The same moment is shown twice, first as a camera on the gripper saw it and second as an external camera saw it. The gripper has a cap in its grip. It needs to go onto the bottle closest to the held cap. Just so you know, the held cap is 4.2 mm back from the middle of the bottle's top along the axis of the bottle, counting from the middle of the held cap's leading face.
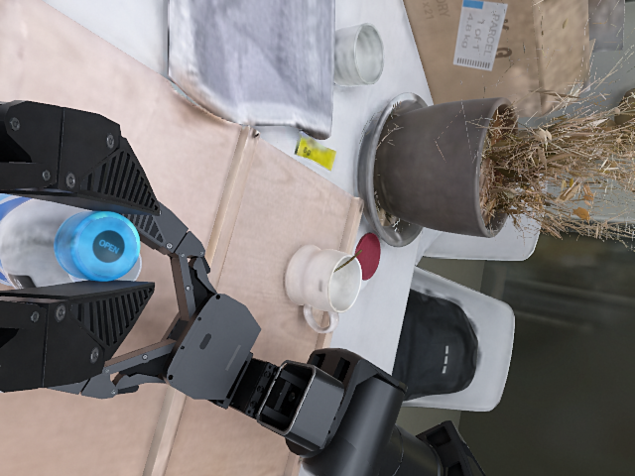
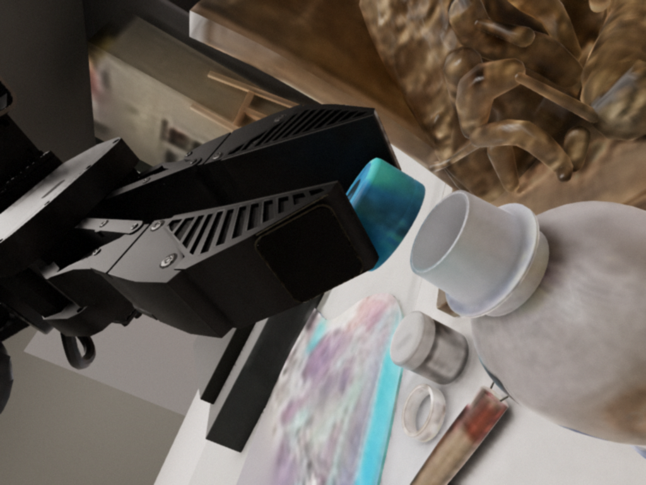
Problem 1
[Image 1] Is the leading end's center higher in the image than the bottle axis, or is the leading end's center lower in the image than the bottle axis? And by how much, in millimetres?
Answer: 6 mm higher
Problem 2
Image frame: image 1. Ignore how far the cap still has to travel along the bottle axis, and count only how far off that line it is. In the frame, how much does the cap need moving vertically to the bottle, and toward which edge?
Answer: 6 mm, toward the bottom edge
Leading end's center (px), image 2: (394, 228)
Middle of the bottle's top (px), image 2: (438, 232)
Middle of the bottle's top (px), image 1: (118, 266)
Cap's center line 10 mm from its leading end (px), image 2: (367, 211)
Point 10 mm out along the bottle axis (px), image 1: (129, 269)
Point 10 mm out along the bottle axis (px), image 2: (406, 214)
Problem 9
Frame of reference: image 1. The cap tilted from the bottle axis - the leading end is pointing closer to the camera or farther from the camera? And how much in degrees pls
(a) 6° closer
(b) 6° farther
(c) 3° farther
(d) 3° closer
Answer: c
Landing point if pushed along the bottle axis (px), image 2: (406, 234)
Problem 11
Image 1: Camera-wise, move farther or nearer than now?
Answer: Farther
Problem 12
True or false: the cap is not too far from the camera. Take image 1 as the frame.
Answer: True
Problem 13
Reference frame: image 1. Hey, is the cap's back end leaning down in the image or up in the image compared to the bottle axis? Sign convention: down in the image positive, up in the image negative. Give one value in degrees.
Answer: -5
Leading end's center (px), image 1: (90, 245)
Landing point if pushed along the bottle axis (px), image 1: (85, 243)
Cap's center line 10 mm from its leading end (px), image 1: (101, 245)
